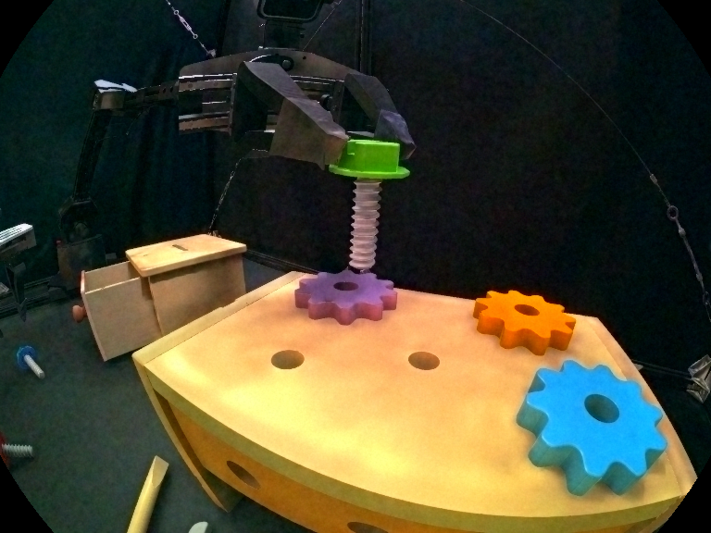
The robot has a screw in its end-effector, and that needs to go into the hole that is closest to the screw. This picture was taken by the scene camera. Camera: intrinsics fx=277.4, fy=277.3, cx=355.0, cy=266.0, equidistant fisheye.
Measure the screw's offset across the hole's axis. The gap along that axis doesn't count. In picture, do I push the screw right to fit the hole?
No
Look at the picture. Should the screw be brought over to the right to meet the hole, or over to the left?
left
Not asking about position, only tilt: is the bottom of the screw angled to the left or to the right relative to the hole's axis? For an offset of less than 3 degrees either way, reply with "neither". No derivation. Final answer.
neither
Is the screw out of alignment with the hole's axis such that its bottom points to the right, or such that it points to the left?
Left
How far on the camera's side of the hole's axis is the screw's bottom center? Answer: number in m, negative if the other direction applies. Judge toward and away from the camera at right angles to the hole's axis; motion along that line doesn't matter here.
+0.0052
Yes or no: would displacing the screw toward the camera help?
No
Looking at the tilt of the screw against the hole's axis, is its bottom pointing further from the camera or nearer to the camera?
Further
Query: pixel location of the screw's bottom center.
(360, 265)
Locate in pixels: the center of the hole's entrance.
(346, 285)
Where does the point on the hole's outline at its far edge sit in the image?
(346, 281)
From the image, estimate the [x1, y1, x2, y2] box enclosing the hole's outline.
[333, 281, 358, 290]
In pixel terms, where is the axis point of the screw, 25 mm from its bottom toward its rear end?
(363, 217)
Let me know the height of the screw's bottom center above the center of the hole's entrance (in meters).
0.0128
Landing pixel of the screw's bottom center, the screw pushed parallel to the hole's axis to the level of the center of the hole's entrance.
(359, 289)
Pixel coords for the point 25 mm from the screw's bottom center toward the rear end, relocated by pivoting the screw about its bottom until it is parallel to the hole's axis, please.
(361, 215)
